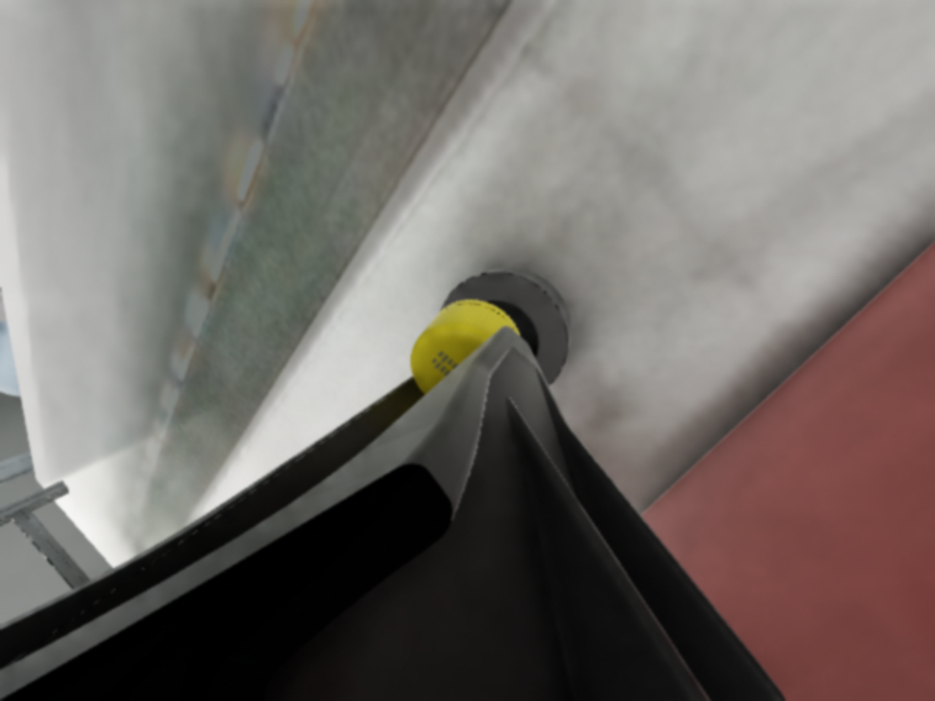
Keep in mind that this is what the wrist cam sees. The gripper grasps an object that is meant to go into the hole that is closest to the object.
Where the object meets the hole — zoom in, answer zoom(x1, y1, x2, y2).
zoom(380, 200, 610, 430)
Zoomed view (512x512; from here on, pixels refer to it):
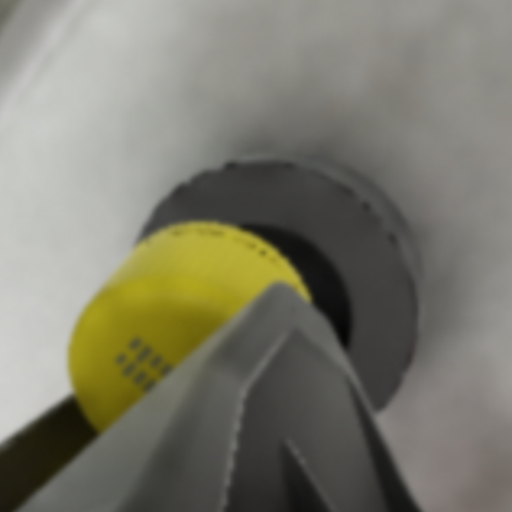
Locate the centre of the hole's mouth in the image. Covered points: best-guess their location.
[259, 316]
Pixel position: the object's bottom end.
[210, 320]
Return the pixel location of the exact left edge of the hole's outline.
[174, 305]
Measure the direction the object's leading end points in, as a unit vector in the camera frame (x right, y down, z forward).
[0.27, -0.49, 0.83]
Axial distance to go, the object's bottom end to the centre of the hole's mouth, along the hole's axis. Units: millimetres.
25 mm
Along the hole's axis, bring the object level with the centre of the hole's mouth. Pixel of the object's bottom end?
[257, 279]
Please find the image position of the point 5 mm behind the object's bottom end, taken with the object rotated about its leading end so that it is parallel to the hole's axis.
[198, 330]
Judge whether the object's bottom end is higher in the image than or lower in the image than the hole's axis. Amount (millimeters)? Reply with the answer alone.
7 mm higher
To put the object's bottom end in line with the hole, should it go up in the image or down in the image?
down
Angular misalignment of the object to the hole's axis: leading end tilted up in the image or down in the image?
up
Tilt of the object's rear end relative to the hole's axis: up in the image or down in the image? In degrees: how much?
10° down
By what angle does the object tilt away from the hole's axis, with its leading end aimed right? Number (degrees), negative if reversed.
-6
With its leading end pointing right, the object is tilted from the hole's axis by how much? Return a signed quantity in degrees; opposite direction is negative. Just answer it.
-6
